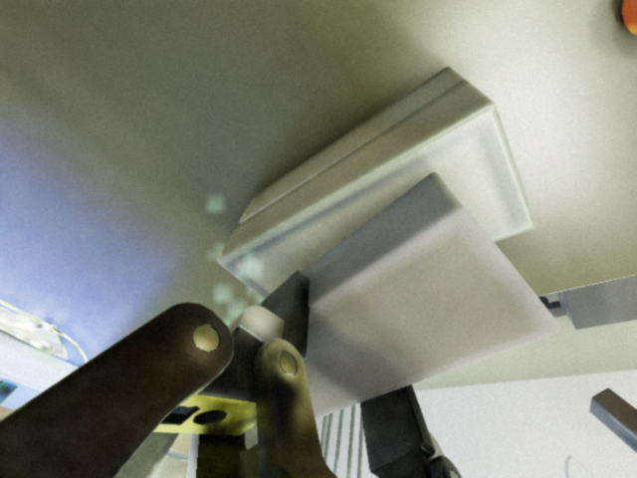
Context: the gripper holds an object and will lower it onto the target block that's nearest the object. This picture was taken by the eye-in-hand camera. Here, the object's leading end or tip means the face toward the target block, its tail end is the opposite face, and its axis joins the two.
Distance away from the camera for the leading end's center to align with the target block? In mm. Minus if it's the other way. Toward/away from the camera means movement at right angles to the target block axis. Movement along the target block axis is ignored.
-25
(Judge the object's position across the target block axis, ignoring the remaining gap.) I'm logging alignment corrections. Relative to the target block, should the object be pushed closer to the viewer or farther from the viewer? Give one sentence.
It should be pushed closer to the viewer.
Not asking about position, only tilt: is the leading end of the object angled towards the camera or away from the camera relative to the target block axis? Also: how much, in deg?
10° away
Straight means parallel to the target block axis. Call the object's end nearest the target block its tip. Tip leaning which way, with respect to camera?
Away from the camera.
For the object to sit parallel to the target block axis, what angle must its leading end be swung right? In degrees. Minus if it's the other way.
0
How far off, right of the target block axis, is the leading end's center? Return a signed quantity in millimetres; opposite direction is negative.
0
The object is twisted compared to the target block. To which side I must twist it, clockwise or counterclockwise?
Clockwise
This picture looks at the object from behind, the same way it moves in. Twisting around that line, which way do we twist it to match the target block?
Clockwise.
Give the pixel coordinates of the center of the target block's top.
(348, 248)
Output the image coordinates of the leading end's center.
(342, 304)
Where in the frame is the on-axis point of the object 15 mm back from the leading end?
(339, 331)
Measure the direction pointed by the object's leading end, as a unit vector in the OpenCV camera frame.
[0.15, -0.51, 0.85]
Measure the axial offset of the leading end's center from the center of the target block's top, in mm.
11
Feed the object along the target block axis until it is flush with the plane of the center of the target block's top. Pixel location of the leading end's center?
(344, 285)
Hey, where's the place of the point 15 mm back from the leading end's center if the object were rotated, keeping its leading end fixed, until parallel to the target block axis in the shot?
(338, 335)
